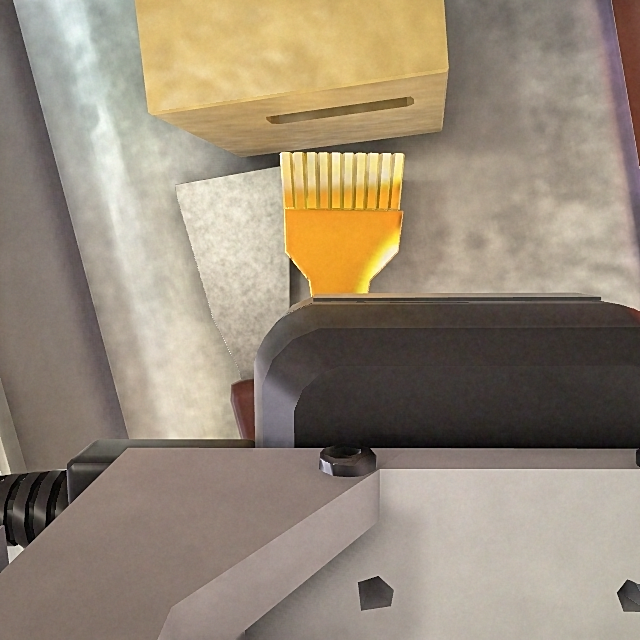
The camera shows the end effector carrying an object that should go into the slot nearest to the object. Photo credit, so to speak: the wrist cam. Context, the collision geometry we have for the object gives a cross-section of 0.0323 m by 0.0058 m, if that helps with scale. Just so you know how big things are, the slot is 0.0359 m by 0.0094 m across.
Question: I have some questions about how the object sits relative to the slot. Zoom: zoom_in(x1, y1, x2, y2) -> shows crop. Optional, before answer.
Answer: zoom_in(230, 10, 520, 300)
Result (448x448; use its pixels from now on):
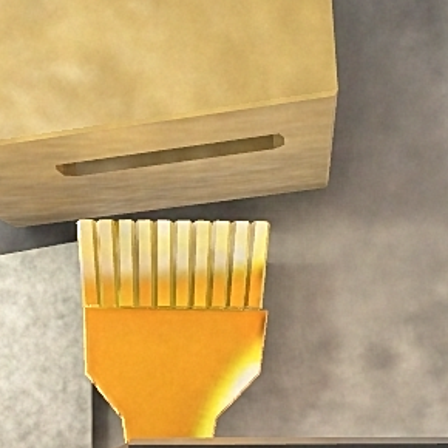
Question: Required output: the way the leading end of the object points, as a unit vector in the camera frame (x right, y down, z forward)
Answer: [0.01, -1.00, -0.07]
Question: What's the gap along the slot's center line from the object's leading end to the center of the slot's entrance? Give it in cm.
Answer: 0.9 cm
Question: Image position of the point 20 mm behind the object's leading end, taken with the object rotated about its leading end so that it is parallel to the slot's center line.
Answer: (183, 342)
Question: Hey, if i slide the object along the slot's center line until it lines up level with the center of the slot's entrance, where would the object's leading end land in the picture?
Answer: (168, 169)
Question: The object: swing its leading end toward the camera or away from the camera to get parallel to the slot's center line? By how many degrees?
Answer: toward, 2°
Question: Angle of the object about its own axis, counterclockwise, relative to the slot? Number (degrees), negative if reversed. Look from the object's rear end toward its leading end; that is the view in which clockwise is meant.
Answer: -10
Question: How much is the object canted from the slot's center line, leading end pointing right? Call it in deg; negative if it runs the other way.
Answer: 6
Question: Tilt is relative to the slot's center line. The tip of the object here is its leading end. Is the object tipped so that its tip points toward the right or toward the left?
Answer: Its tip points toward the right.
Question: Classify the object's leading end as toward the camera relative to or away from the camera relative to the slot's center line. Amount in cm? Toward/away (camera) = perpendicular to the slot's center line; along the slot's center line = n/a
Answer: away, 0.9 cm
